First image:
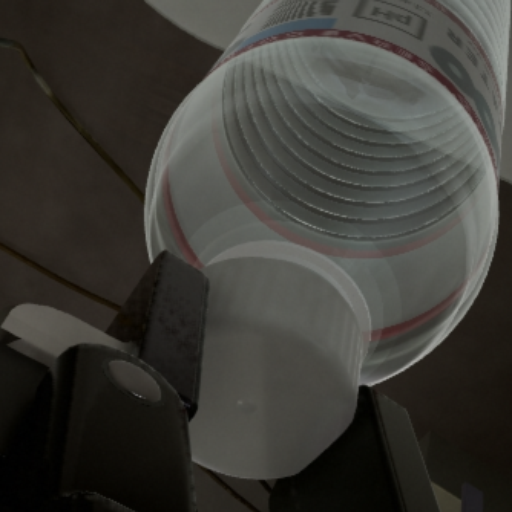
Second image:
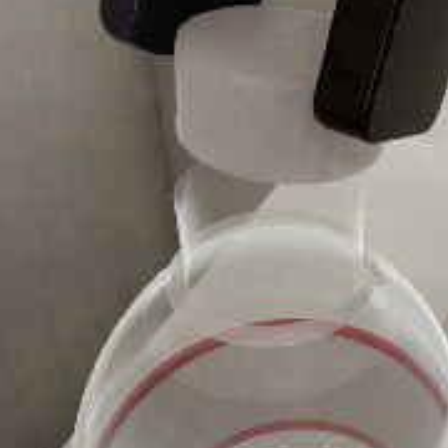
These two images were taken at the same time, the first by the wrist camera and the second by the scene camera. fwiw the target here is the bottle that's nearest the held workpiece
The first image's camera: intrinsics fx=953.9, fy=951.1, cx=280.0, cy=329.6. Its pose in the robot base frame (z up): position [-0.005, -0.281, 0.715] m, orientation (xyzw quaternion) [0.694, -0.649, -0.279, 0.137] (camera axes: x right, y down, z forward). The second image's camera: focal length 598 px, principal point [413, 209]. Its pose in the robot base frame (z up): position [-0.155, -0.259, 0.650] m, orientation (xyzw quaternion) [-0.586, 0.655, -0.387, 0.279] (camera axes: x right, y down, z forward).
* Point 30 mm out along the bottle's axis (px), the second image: [267, 55]
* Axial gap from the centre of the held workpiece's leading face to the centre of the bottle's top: 17 mm
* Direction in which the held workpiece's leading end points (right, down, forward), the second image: [-0.18, 0.82, 0.55]
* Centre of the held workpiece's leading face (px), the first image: [260, 344]
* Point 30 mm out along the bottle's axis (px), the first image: [227, 454]
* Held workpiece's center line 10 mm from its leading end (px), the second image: [288, 60]
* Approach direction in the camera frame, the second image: [-0.09, 0.83, 0.54]
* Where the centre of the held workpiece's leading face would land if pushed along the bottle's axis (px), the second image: [287, 229]
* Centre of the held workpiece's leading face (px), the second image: [284, 130]
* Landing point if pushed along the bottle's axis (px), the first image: [286, 281]
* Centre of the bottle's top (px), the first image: [277, 326]
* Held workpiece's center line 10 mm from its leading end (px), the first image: [249, 391]

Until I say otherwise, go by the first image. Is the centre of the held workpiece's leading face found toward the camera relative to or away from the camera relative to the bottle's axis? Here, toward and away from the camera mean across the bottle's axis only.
Toward

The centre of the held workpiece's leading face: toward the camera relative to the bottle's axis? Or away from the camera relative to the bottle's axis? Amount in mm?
Toward, 8 mm
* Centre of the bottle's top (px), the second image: [276, 264]
